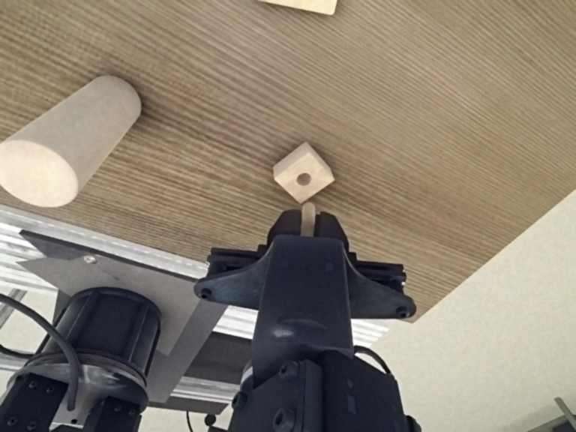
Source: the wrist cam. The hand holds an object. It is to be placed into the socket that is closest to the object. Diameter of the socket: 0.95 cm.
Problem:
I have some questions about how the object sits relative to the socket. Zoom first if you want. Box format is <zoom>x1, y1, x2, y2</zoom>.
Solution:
<zoom>260, 160, 360, 260</zoom>
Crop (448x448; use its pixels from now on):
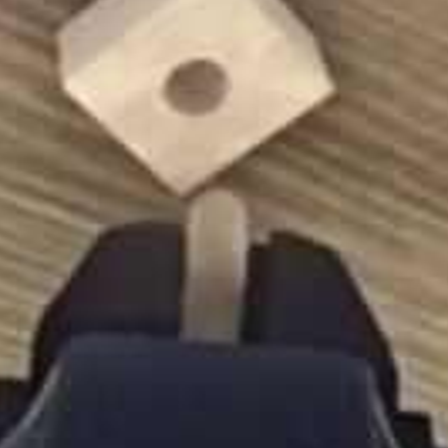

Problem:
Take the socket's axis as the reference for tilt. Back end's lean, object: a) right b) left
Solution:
b

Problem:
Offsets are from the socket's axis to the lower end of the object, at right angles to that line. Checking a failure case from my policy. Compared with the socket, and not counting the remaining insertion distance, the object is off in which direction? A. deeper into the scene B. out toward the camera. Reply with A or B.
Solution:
A

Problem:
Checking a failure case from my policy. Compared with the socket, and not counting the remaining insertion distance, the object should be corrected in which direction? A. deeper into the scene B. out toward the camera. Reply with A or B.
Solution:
B

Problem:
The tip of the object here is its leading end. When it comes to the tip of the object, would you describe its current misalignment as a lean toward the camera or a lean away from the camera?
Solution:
Away

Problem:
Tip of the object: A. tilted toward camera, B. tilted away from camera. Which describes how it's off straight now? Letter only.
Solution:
B
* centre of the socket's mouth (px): [197, 89]
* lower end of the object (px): [218, 213]
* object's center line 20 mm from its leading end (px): [213, 281]
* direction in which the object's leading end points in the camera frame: [0.09, -0.52, 0.85]
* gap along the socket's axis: 4.3 mm
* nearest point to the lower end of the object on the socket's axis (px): [201, 104]
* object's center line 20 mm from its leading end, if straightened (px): [236, 292]
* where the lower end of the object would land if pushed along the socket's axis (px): [214, 197]
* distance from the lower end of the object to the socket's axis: 20.6 mm
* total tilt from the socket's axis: 11°
